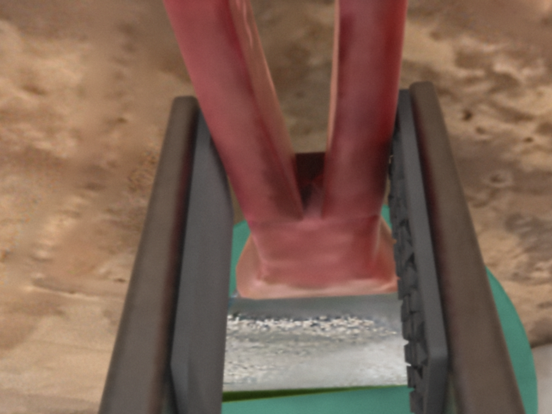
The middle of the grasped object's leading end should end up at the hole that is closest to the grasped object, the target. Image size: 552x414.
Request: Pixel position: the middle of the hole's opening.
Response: (334, 386)
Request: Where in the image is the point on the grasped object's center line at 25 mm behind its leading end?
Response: (333, 362)
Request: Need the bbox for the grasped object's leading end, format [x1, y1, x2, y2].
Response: [211, 379, 463, 392]
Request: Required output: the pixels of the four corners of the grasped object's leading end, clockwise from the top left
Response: (211, 388), (462, 379), (463, 382), (211, 392)
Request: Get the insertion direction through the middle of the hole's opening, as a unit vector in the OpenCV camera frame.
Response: [0.03, 0.28, 0.96]
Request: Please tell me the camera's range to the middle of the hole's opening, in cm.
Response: 26.5 cm
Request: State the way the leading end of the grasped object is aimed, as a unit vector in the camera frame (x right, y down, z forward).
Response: [0.07, 0.40, 0.91]
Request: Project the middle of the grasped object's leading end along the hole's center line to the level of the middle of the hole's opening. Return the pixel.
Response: (336, 386)
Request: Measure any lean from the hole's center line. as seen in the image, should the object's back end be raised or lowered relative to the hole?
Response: it should be lowered.
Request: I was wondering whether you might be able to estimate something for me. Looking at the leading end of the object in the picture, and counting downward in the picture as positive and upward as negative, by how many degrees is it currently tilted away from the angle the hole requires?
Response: +7°
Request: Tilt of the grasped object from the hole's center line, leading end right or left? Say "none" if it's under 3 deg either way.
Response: none
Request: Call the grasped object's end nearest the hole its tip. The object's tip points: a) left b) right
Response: b
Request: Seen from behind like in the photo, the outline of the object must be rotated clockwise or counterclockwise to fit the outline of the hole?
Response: counterclockwise
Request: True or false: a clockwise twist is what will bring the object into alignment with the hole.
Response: False
